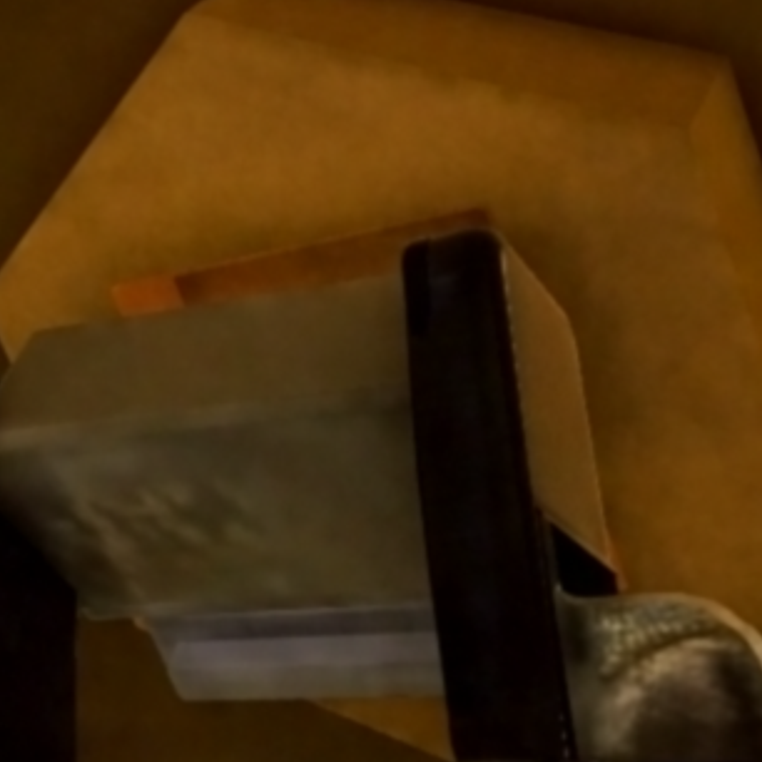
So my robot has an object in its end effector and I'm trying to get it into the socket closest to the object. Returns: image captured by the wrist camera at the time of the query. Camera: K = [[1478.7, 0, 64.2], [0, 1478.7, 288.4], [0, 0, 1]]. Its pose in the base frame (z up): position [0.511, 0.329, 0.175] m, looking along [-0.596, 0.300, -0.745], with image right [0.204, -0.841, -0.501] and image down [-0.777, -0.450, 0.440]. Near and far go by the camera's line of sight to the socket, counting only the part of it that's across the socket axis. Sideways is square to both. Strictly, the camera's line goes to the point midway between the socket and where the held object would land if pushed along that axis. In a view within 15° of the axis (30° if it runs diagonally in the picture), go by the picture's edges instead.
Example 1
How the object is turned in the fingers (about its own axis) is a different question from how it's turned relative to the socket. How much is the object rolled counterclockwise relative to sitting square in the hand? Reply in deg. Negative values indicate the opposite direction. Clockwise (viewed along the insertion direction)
-5.7
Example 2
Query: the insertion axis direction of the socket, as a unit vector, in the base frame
[0.00, 0.00, -1.00]
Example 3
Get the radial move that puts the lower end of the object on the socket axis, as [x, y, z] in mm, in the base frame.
[-5.4, -0.2, 0.0]
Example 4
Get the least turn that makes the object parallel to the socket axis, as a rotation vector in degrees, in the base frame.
[-11, 1, 0]
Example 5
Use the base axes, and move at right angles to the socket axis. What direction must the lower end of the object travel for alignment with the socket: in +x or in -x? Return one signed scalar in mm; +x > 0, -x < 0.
-5.4
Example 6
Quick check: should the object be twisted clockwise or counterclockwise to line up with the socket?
counterclockwise
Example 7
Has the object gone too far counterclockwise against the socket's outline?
No
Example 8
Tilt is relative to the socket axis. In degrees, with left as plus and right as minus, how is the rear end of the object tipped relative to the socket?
-11.1°
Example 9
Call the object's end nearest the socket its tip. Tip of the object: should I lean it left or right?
Right.
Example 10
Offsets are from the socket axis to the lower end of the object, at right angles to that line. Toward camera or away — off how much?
5.4 mm toward the camera.
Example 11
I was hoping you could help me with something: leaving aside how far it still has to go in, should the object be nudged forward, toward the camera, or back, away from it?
back
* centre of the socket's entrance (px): [355, 430]
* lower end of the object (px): [308, 479]
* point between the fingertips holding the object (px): [211, 328]
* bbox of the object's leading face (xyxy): [29, 255, 594, 650]
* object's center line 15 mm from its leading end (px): [273, 589]
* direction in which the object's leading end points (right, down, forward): [0.33, -0.53, 0.78]
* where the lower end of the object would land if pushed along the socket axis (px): [370, 391]
